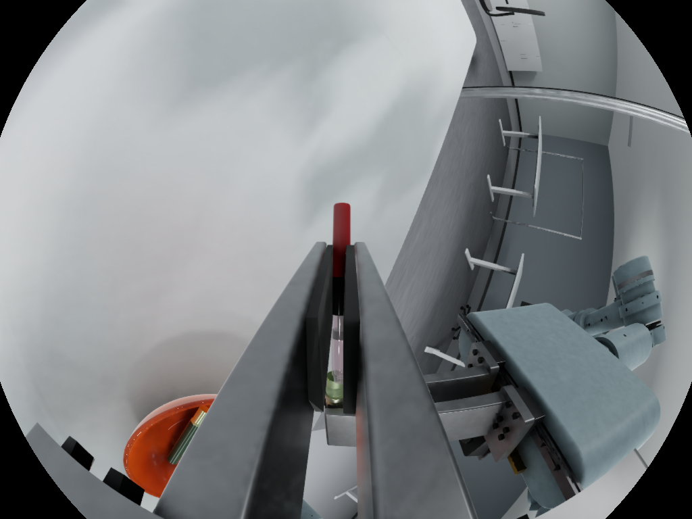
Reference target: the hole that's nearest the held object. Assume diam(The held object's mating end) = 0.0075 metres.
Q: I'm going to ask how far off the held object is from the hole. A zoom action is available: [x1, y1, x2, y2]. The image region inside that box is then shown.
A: [290, 300, 420, 430]
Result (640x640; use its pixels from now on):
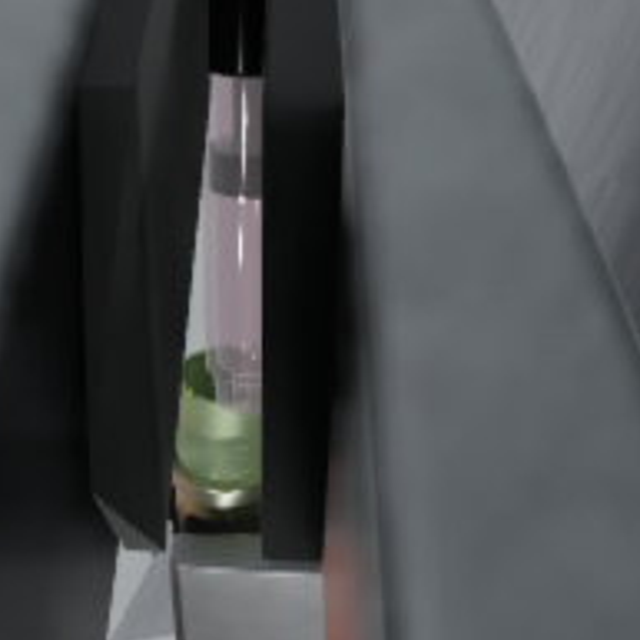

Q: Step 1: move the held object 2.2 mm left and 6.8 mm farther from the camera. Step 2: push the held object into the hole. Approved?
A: Not yet. Swing the held object's rear end 16° closer to the camera, pivoting on its leading end. Then make that move, and push it straight in.
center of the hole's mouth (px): [223, 373]
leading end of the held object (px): [248, 399]
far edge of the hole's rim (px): [223, 347]
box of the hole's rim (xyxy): [184, 347, 263, 401]
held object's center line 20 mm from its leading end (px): [249, 181]
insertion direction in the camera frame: [-0.02, 0.95, 0.31]
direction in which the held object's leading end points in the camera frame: [-0.01, 1.00, 0.03]
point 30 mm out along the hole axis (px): [221, 95]
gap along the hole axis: 3.5 mm
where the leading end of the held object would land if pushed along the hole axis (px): [248, 427]
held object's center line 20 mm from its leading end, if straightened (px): [249, 215]
